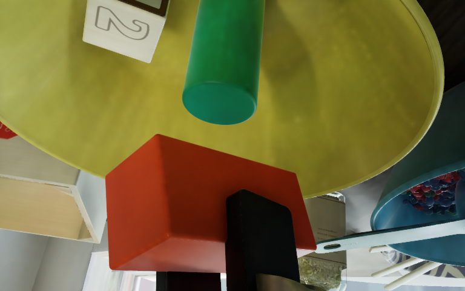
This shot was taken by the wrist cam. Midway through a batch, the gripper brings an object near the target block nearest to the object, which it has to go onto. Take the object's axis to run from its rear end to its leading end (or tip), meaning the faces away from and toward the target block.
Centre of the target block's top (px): (218, 105)
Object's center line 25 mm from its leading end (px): (219, 245)
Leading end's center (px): (207, 172)

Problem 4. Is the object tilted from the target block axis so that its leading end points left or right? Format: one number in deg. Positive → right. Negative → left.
-16
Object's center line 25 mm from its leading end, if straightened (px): (196, 246)
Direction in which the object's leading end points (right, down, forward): [-0.17, -0.86, 0.48]
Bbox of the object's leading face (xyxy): [103, 129, 296, 200]

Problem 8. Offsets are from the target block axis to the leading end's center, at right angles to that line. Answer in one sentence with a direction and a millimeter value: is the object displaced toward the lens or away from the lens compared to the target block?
It is displaced 3.6 mm toward the lens.
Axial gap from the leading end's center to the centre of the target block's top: 29.4 mm
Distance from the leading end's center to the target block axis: 3.6 mm
